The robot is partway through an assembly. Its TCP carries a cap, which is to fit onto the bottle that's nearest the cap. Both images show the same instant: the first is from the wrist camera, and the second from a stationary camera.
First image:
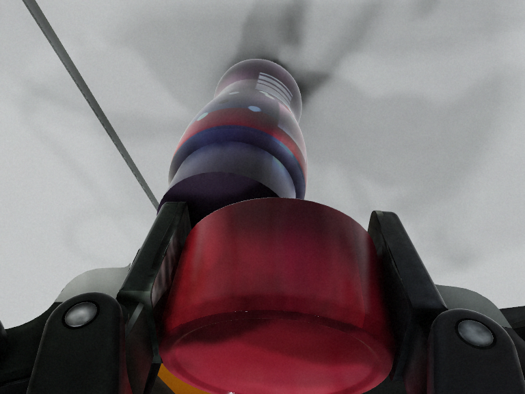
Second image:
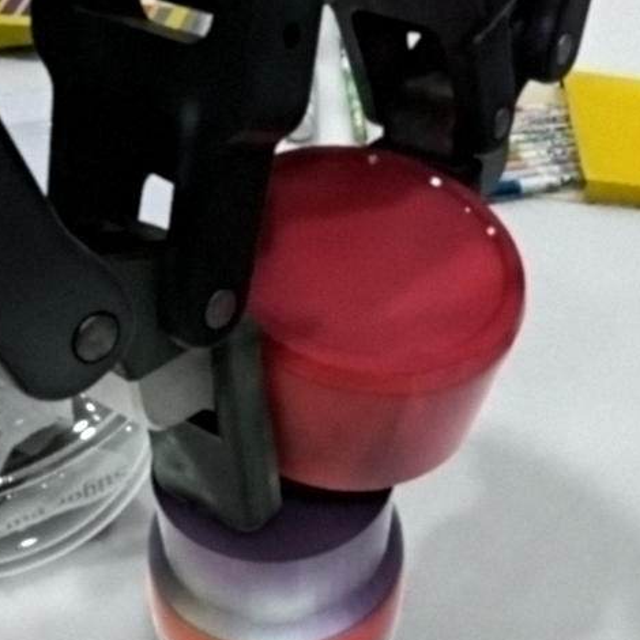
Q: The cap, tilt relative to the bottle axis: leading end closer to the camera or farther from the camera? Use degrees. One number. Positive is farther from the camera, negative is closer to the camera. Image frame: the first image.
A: -8

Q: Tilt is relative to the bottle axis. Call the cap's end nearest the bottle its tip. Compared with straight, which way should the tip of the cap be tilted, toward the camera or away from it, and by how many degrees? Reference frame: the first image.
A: Away from the camera, 8°

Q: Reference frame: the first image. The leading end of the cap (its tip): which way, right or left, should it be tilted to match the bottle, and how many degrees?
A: Right, 2°
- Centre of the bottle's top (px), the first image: [225, 231]
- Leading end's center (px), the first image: [277, 264]
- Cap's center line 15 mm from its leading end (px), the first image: [274, 315]
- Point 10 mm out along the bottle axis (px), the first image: [219, 255]
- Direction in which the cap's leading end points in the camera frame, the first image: [0.08, -0.69, 0.72]
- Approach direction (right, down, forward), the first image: [0.08, -0.57, 0.81]
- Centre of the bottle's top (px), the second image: [274, 459]
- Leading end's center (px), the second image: [340, 364]
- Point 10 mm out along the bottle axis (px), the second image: [273, 419]
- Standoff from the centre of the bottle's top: 11.3 mm
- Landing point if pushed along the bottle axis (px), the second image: [338, 409]
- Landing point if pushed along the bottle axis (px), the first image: [279, 236]

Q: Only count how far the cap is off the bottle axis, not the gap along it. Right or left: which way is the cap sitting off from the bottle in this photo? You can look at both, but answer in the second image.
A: right

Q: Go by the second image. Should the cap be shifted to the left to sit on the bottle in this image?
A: Yes
